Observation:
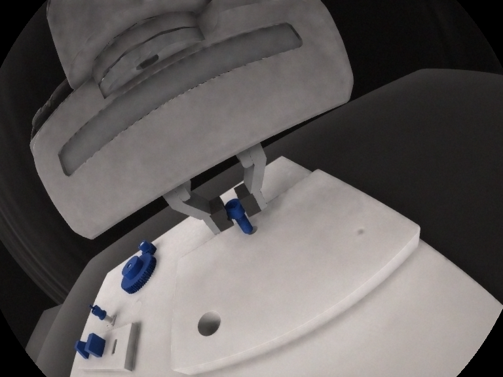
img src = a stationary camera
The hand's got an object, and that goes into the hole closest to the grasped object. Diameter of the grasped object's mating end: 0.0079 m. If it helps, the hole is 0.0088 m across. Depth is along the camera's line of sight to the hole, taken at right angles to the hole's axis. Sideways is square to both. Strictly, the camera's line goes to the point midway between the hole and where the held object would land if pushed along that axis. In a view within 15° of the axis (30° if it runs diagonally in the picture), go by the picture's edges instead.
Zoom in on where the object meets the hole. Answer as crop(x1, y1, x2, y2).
crop(190, 170, 290, 270)
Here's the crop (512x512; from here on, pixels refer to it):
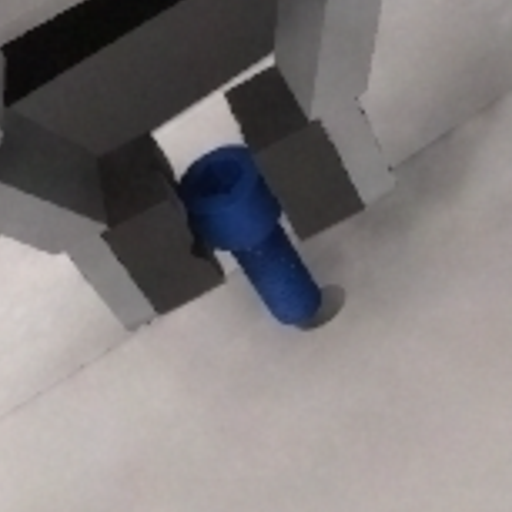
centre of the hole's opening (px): (318,306)
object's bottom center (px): (296,303)
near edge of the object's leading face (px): (308,319)
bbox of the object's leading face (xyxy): [272, 282, 322, 325]
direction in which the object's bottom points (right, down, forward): [0.35, 0.72, 0.59]
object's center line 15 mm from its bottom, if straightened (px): (241,232)
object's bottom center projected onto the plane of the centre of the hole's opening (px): (301,309)
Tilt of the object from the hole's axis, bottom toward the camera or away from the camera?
away
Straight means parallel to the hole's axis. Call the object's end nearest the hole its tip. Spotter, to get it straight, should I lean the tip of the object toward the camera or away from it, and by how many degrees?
Toward the camera, 13°
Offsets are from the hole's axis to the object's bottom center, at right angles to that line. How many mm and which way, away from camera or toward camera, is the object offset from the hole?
2.1 mm away from the camera.
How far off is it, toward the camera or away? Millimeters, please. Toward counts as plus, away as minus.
-2.1 mm
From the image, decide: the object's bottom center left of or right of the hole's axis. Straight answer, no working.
left
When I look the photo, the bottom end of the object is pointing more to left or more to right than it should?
left
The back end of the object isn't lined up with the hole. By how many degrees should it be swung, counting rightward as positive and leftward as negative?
-4°
